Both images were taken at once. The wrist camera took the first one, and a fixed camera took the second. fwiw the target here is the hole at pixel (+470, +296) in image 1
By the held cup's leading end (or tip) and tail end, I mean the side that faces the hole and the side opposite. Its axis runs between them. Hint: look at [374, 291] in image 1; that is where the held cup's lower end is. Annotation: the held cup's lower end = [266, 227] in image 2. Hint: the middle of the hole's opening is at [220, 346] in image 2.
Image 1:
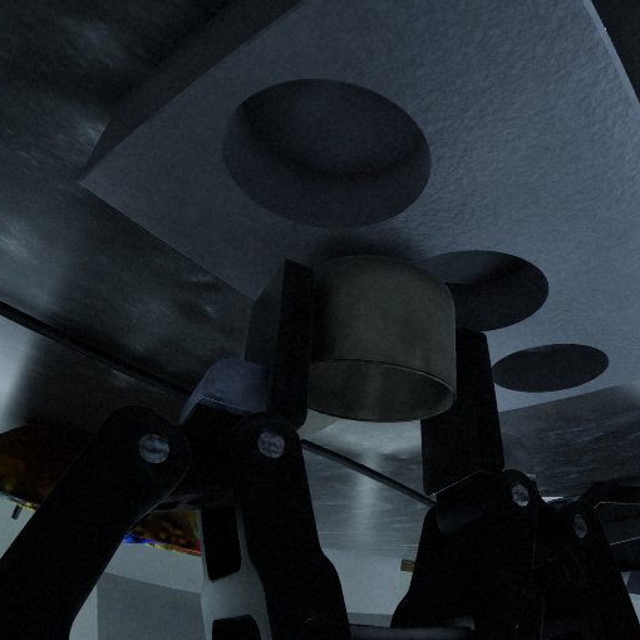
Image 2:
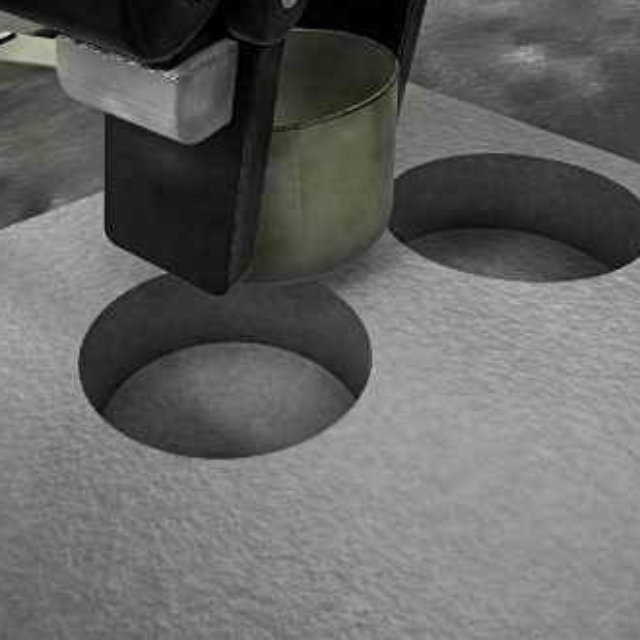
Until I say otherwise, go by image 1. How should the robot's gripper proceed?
Shift the held cup 24.7 mm right and 8.3 mm away from the camera. Then slide it straight in.

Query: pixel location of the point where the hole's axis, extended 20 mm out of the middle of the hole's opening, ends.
[471, 366]

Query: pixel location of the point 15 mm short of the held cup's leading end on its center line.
[369, 346]

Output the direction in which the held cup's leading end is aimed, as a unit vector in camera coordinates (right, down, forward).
[0.12, -0.79, 0.60]

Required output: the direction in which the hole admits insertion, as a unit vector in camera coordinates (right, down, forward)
[0.12, -0.78, 0.62]

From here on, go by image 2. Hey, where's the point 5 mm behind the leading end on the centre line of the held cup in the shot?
[264, 201]

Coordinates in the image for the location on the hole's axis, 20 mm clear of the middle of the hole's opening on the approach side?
[210, 229]

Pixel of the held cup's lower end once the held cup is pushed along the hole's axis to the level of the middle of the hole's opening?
[267, 248]

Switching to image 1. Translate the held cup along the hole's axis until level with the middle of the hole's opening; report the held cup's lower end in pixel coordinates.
[375, 277]

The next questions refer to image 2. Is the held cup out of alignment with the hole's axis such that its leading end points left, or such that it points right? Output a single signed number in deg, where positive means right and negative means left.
1
